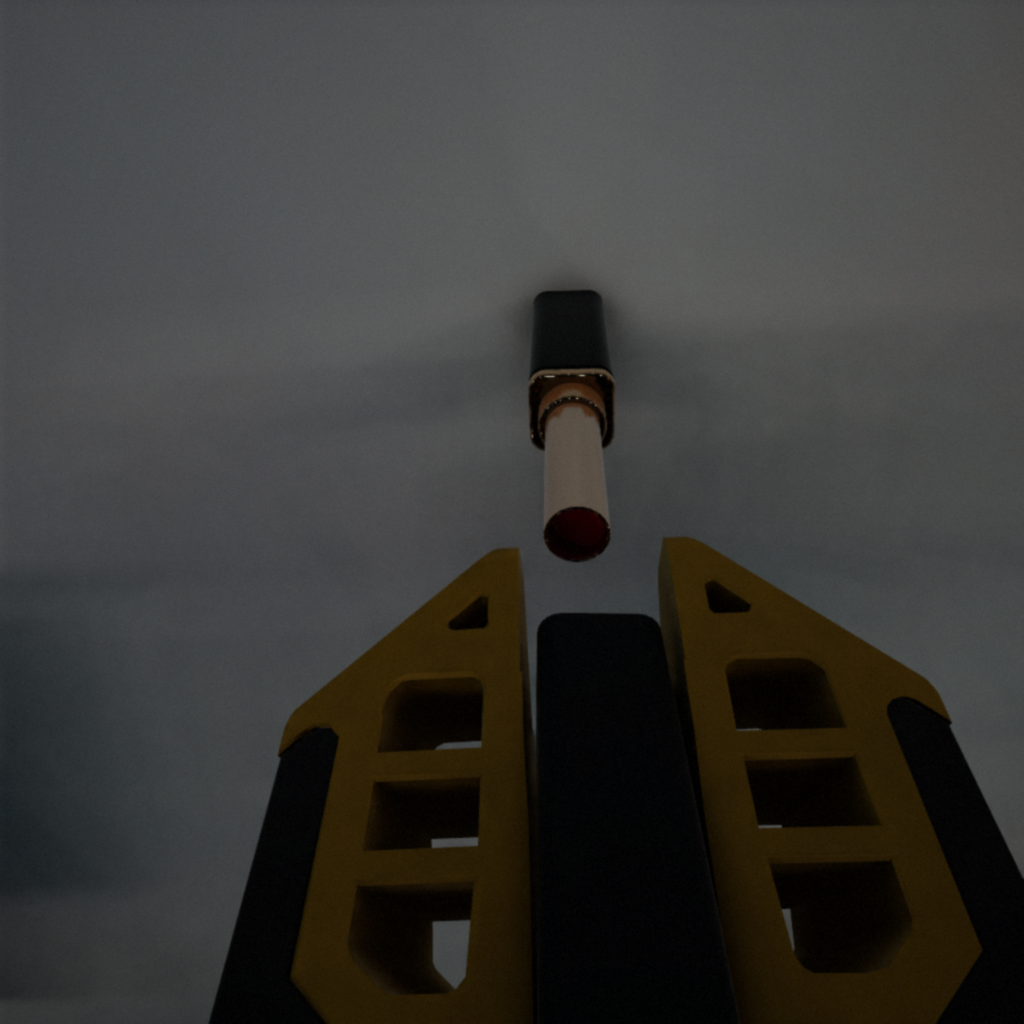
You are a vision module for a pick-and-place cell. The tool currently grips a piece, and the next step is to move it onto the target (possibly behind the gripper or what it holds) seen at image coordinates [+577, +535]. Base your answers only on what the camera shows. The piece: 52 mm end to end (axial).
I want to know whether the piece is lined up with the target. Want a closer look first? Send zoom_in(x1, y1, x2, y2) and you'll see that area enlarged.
zoom_in(260, 380, 860, 980)
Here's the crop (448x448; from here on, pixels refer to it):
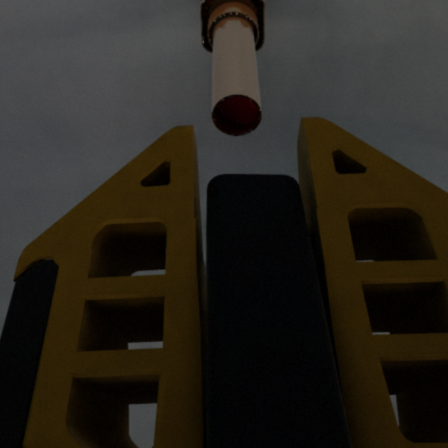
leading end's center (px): (251, 211)
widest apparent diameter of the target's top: 51 px
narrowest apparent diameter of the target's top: 42 px
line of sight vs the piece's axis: 39°
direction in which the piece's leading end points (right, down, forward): [0.02, -0.49, 0.87]
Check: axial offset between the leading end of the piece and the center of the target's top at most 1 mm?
no
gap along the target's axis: 19.4 mm
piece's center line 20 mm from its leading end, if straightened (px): (258, 307)
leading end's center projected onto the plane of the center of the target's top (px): (247, 142)
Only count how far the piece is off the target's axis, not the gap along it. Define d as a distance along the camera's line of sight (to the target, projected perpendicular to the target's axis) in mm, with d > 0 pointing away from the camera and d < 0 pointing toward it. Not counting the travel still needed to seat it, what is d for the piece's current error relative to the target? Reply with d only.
6.1
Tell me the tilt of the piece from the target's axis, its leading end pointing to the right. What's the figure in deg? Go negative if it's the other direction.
-1
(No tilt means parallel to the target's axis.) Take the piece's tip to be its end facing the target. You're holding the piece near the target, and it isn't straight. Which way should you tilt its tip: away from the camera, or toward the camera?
toward
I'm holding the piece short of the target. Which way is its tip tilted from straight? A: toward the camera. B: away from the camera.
B
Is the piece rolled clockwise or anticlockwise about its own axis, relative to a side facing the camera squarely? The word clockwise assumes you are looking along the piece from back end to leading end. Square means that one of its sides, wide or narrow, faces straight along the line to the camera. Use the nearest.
clockwise
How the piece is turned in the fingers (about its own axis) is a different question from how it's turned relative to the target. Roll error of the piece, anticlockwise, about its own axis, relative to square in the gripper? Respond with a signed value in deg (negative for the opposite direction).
-4
